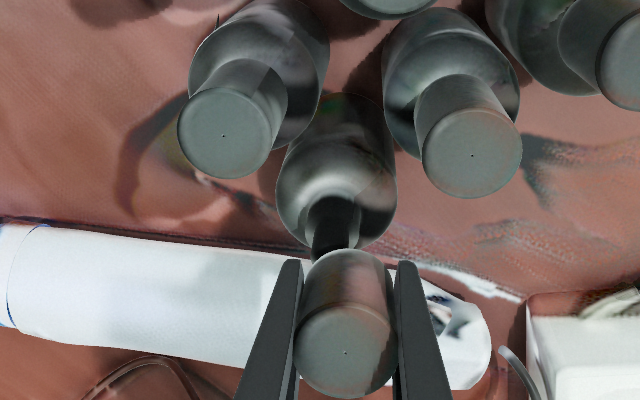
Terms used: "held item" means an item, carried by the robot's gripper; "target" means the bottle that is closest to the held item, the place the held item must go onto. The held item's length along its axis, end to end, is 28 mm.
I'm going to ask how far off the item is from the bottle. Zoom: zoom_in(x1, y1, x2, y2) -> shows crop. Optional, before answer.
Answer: zoom_in(220, 150, 470, 400)
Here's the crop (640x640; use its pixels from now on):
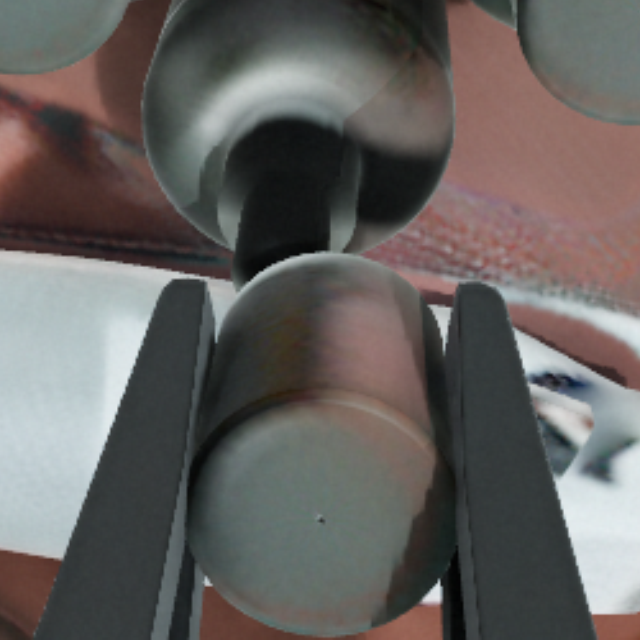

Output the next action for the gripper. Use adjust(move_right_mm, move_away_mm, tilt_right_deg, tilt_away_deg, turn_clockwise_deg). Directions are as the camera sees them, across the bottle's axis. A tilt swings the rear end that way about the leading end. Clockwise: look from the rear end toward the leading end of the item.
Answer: adjust(-5.3, -4.7, 0, 9, 0)

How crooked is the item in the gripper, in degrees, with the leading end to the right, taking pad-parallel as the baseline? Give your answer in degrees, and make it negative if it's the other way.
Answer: 0
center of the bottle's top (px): (279, 275)
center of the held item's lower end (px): (330, 355)
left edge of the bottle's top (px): (230, 270)
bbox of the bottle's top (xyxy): [231, 233, 327, 315]
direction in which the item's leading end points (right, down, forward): [0.07, -0.29, 0.95]
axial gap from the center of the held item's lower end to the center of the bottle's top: 5.5 mm
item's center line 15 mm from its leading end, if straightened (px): (324, 458)
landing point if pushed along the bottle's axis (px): (331, 322)
